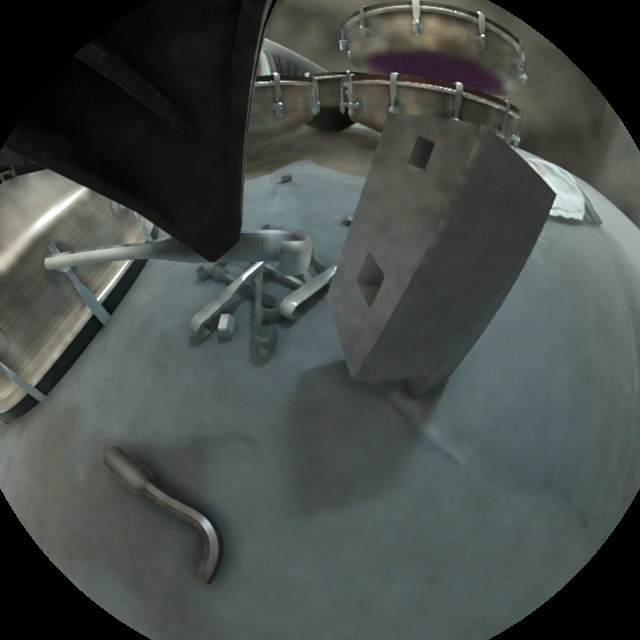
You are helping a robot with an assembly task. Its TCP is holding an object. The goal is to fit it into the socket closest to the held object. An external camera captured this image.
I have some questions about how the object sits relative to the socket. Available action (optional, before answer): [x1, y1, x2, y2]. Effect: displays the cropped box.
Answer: [120, 60, 440, 380]
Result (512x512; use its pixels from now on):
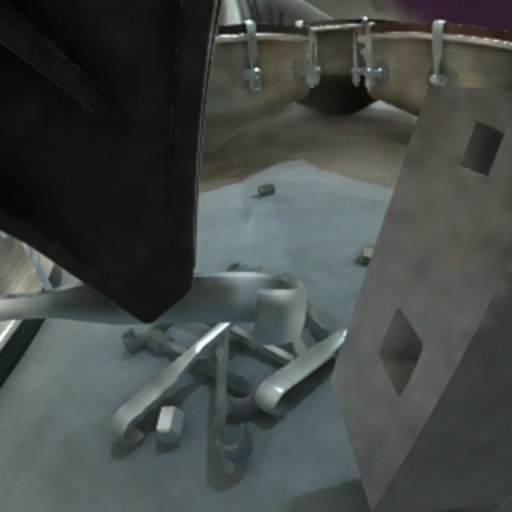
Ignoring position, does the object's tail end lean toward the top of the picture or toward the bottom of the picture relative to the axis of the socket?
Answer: down
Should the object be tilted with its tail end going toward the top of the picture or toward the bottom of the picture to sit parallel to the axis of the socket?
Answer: up
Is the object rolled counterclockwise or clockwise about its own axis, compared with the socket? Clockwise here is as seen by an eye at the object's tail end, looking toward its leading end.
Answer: counterclockwise
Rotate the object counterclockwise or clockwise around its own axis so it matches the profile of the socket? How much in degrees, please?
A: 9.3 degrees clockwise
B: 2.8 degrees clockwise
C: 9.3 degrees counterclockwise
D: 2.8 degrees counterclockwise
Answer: A
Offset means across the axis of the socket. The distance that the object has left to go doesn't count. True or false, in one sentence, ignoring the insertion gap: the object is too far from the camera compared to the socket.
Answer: True, it is too far from the camera.
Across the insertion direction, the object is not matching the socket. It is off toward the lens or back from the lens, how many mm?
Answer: Back from the lens, 3.8 mm.
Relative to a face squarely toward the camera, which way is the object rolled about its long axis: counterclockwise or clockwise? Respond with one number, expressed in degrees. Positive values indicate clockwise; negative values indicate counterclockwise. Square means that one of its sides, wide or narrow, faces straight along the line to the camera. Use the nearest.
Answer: 20.1
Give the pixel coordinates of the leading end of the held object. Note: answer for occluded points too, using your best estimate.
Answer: (304, 310)
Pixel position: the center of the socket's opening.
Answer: (399, 350)
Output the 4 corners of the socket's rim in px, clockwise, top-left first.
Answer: (397, 304), (425, 346), (399, 399), (377, 353)
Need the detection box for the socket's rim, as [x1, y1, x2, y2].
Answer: [377, 304, 425, 399]
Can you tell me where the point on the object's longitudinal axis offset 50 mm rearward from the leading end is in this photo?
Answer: (44, 312)
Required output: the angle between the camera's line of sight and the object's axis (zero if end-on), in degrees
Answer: 76.3 degrees
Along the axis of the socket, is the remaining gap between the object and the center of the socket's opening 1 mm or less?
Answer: no
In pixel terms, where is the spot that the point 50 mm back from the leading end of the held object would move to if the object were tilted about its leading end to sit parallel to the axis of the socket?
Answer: (44, 295)
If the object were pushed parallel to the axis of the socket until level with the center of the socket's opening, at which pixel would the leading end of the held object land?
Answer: (393, 322)
